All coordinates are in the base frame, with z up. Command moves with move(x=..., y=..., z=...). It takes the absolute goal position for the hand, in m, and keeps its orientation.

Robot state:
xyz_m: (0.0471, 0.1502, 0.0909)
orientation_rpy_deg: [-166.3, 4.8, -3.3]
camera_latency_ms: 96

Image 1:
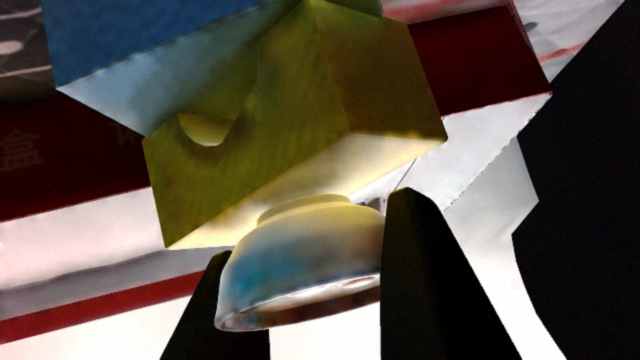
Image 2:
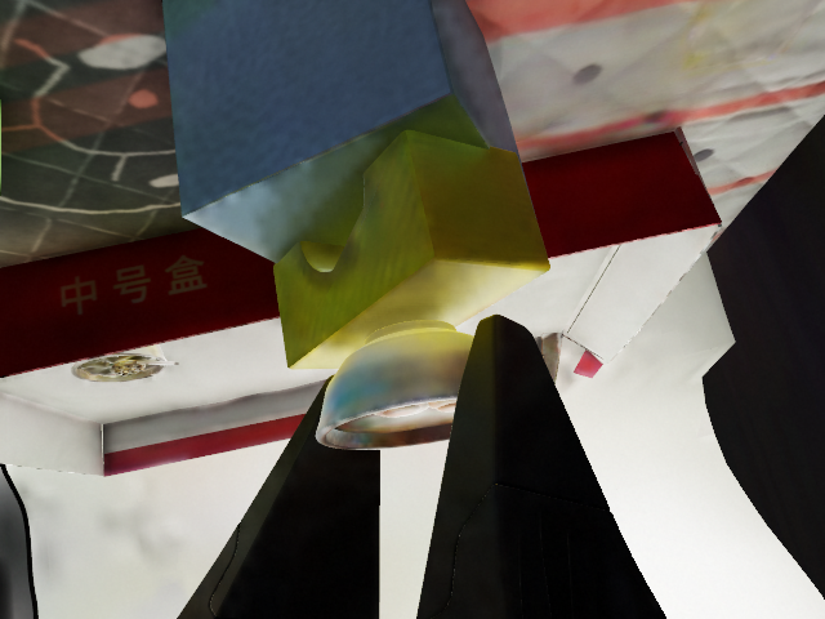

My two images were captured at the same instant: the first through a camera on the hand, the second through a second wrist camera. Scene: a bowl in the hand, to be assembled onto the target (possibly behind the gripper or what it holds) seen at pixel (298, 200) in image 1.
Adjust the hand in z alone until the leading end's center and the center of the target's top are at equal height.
move(x=0.0471, y=0.1502, z=0.0878)

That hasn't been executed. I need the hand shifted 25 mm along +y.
move(x=0.0471, y=0.1752, z=0.0909)
